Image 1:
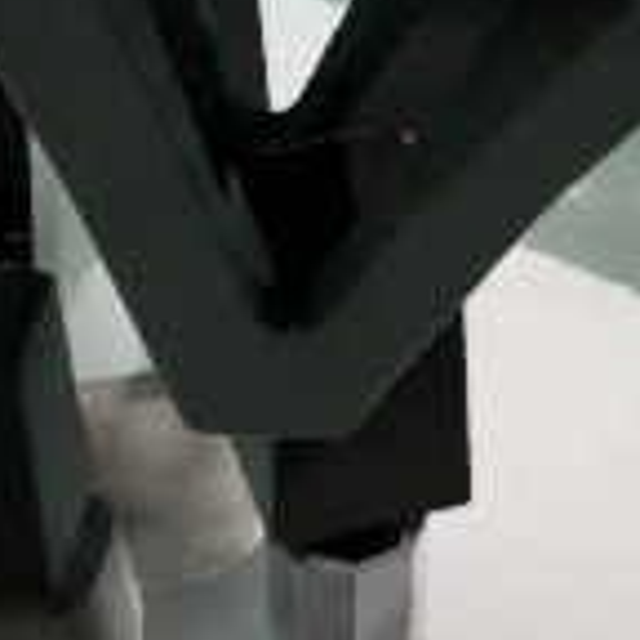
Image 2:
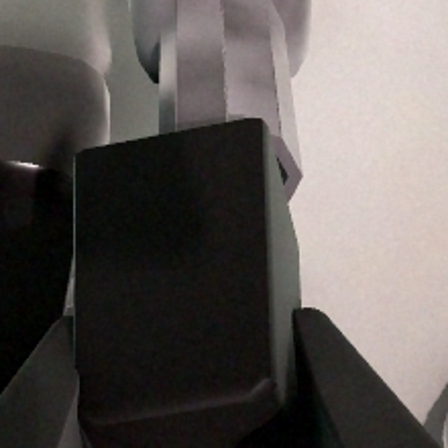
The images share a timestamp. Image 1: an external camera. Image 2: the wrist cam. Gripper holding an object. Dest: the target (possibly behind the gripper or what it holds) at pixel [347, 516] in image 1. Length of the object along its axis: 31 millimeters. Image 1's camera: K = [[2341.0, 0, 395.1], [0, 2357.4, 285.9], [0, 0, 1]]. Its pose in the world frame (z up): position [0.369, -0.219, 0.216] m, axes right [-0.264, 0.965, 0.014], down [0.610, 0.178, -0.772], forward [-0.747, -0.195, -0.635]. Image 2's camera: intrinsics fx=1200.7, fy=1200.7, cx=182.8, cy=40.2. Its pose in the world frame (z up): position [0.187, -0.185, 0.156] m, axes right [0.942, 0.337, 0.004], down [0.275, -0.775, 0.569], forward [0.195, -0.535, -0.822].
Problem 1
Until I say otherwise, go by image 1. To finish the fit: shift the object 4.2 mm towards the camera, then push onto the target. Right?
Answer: Yes. It's already straight, so go ahead.
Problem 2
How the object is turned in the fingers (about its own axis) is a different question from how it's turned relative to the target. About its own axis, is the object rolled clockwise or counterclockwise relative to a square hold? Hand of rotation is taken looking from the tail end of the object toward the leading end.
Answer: Counterclockwise
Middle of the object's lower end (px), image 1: [344, 453]
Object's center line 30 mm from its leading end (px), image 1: [343, 197]
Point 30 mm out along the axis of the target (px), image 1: [347, 264]
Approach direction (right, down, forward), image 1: [-0.01, 0.77, 0.64]
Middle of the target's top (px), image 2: [229, 179]
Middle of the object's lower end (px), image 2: [189, 205]
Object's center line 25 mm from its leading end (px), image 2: [193, 407]
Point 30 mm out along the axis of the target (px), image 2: [242, 416]
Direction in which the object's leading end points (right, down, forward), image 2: [-0.01, -0.57, 0.82]
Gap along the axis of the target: 4.0 mm
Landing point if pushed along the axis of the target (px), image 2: [189, 179]
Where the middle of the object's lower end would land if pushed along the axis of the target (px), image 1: [344, 484]
